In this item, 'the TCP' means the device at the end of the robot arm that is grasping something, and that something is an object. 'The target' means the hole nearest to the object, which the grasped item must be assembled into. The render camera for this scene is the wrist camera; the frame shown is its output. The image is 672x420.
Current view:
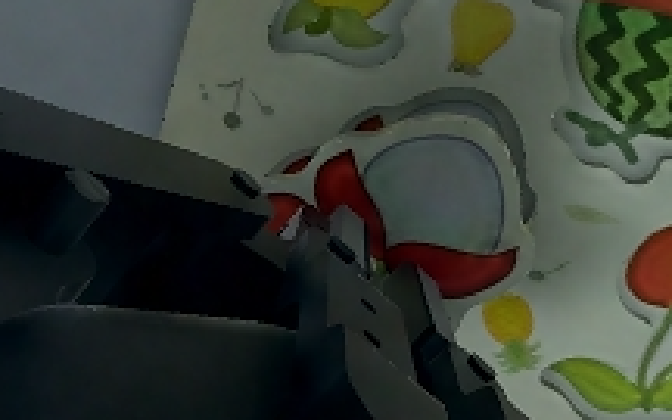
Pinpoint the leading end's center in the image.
(374, 253)
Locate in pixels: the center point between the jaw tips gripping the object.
(354, 286)
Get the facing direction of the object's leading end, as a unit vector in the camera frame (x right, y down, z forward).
[0.24, -0.40, 0.88]
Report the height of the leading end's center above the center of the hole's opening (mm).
26
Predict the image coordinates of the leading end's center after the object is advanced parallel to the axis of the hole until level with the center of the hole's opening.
(385, 206)
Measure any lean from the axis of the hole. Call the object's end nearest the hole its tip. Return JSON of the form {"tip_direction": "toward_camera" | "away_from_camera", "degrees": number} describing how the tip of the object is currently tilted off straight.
{"tip_direction": "toward_camera", "degrees": 4}
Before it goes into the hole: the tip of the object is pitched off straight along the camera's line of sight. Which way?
Toward the lens
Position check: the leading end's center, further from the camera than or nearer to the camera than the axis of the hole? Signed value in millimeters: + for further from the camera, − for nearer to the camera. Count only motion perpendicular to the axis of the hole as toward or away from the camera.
-3
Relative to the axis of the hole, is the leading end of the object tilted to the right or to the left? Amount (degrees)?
2° right
